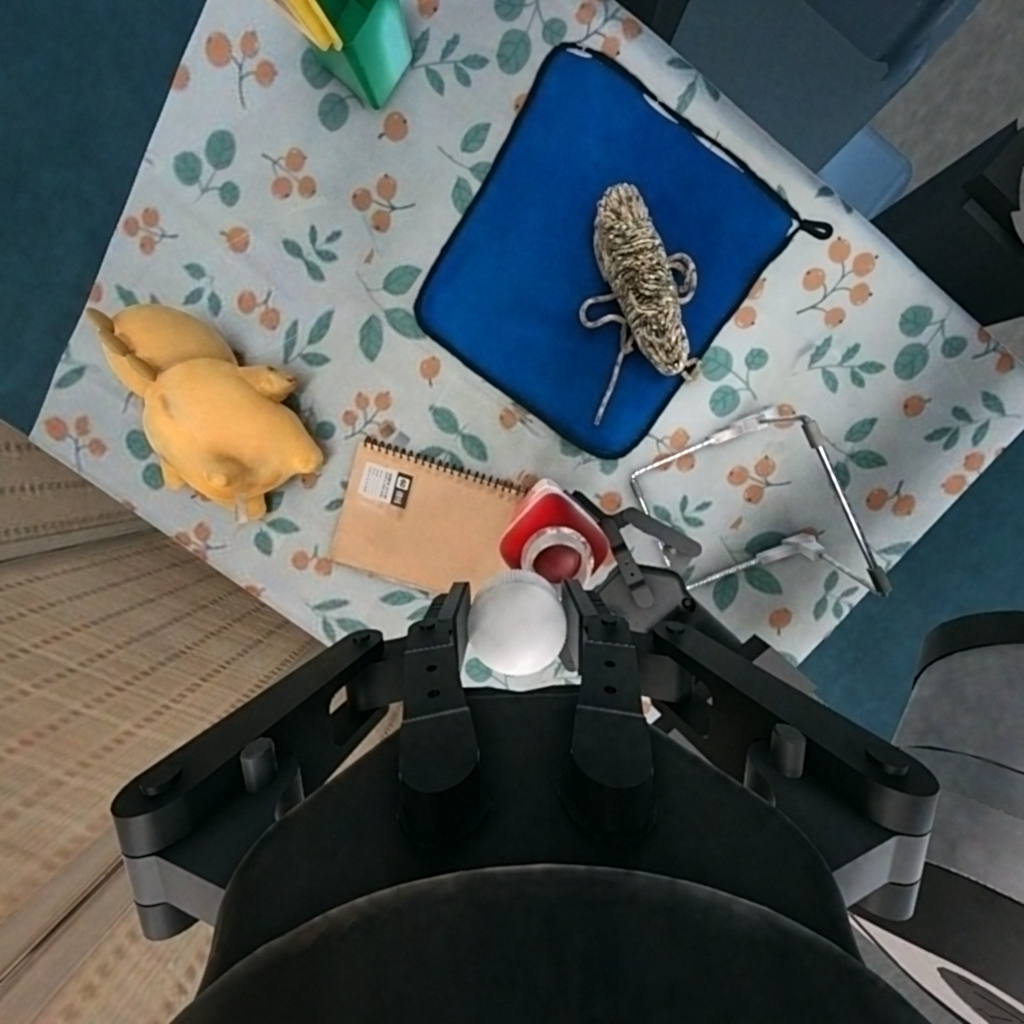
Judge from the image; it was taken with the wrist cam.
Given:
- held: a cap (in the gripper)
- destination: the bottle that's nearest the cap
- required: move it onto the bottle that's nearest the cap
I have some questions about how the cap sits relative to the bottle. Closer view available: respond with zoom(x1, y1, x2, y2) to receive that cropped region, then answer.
zoom(380, 450, 650, 720)
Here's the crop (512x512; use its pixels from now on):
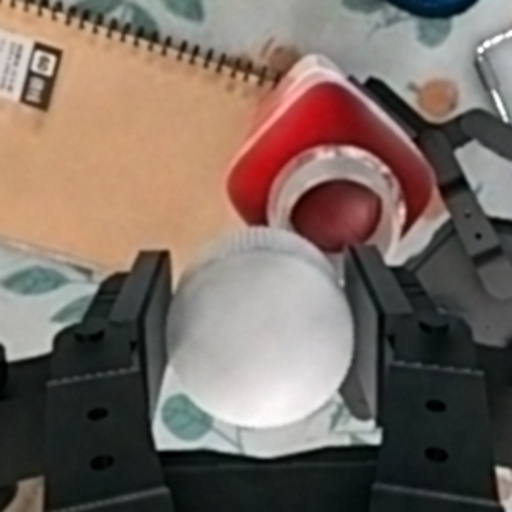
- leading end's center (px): (258,310)
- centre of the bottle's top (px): (339,230)
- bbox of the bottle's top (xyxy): [280, 172, 400, 287]
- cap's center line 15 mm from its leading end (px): (259,337)
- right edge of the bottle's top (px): (401,227)
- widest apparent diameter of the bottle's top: 122 px
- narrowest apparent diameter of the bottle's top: 115 px
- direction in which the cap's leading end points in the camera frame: [0.00, -0.10, 1.00]
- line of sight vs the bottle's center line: 19°
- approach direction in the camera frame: [0.06, -0.16, 0.99]
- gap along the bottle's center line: 29.1 mm
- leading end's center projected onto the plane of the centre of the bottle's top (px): (263,264)
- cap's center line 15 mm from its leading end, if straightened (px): (255,341)
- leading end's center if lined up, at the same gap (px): (349,271)
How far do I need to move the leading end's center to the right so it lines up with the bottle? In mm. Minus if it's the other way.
21.5
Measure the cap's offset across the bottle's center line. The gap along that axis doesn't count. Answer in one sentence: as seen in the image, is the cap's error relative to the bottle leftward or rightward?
Its error is leftward.
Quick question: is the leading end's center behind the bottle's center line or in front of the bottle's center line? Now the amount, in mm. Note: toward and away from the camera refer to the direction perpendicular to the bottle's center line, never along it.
behind, 8.9 mm
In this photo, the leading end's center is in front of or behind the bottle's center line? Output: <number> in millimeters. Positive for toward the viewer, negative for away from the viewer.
-8.9
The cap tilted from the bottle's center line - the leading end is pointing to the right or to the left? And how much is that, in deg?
left, 3°
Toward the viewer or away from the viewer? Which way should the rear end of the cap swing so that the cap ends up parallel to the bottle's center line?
away
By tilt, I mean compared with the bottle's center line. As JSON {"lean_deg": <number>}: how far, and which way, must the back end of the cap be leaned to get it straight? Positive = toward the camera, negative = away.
{"lean_deg": -4}
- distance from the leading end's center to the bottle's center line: 23.3 mm
